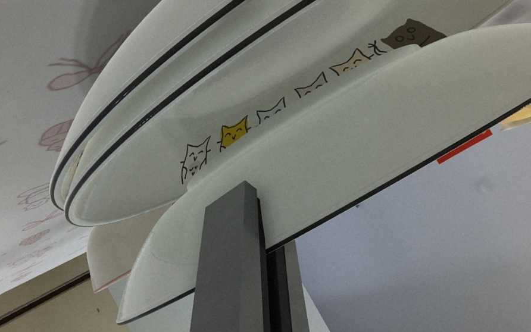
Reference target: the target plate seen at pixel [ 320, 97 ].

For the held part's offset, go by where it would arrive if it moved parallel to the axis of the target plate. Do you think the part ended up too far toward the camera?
No
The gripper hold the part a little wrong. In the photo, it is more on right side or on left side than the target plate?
Left side
